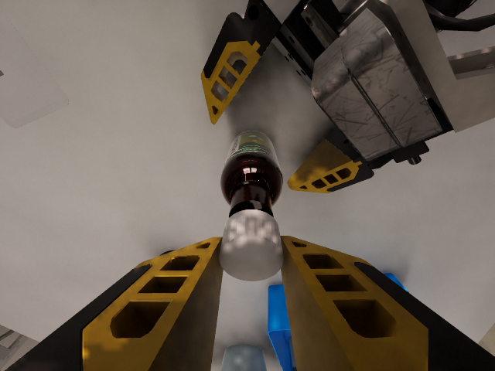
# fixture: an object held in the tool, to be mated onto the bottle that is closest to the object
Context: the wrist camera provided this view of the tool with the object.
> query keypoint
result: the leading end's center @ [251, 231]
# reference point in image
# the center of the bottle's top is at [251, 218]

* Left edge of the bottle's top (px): [228, 218]
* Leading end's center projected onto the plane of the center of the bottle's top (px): [251, 222]
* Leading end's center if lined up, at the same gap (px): [250, 227]
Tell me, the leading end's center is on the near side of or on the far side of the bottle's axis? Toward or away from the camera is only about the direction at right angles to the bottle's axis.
Far side
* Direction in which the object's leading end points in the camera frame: [0.03, -0.48, 0.88]
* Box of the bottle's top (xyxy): [228, 200, 273, 234]
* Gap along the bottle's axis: 7.2 mm
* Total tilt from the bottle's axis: 1.9°
